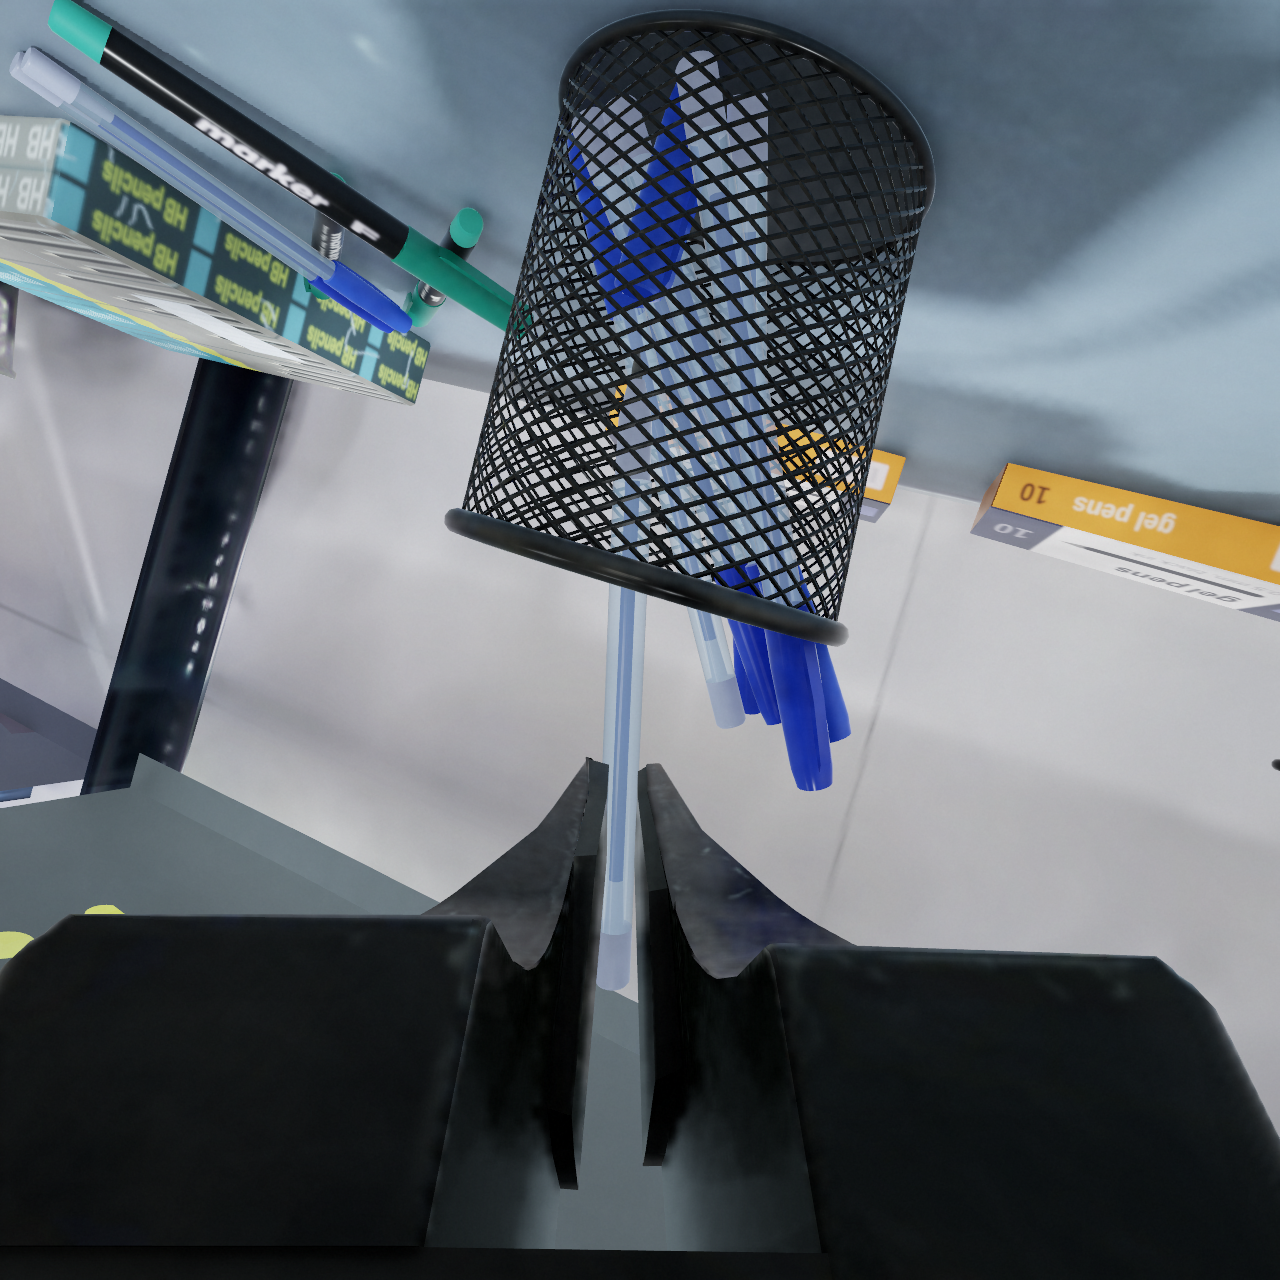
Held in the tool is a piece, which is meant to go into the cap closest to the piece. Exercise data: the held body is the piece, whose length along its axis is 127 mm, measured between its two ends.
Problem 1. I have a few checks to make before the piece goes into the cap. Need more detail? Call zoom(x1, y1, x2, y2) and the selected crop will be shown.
zoom(440, 240, 730, 530)
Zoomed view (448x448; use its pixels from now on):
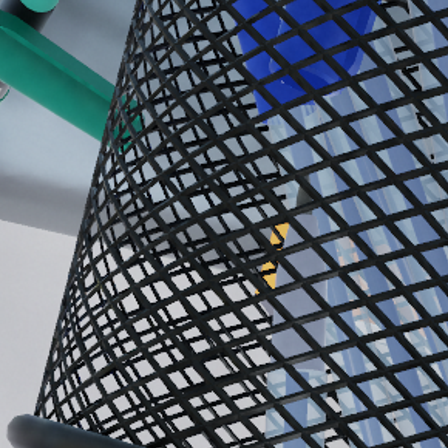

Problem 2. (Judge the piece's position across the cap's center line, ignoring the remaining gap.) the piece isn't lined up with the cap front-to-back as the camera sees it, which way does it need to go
back, away from the camera

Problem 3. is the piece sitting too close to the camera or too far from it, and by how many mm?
too close to the camera, 3.3 mm

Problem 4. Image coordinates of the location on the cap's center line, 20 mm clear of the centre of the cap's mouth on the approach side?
(259, 238)

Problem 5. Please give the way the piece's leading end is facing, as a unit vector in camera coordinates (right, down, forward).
[0.04, -0.99, -0.09]

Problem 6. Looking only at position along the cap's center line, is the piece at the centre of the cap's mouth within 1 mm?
no

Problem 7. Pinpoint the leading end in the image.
(305, 167)

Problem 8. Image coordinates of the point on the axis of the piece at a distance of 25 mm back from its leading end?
(297, 372)

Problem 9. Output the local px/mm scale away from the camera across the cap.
2.8

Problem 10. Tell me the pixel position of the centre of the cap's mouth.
(304, 81)

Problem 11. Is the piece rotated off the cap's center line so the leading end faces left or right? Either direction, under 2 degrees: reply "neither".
left

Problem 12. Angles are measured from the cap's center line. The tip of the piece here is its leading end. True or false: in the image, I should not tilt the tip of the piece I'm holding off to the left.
True

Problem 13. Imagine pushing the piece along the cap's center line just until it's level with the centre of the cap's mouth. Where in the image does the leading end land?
(331, 80)

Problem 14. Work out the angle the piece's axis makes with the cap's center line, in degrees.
14 degrees

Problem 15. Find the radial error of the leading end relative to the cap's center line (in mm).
4.6 mm
